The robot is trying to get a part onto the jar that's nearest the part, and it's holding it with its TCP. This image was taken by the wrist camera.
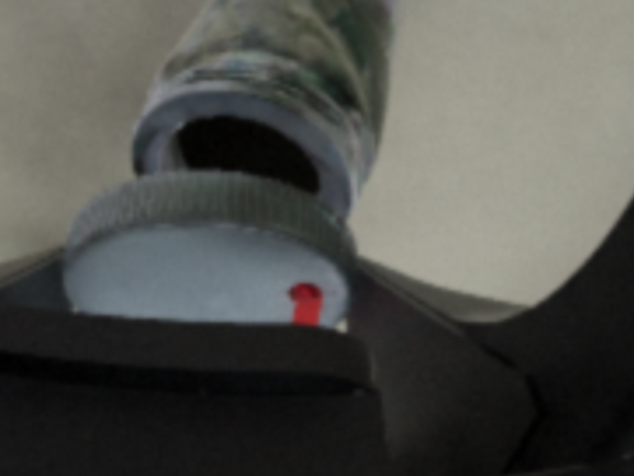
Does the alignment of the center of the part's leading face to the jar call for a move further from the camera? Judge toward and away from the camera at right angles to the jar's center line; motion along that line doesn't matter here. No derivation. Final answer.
no
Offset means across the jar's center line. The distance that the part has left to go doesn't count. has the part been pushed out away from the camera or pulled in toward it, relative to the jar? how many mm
pushed out away from the camera, 5.7 mm
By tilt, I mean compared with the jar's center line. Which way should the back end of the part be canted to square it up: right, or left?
It should be canted left.
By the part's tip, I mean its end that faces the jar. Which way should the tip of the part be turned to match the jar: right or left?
Right
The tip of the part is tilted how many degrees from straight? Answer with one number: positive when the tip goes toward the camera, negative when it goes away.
+6°
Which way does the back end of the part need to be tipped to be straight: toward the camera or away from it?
The back end needs to be tipped toward the camera.
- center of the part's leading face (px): (211, 253)
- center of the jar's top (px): (238, 182)
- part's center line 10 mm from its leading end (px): (208, 298)
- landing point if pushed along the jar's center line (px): (234, 202)
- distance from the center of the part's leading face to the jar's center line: 5.8 mm
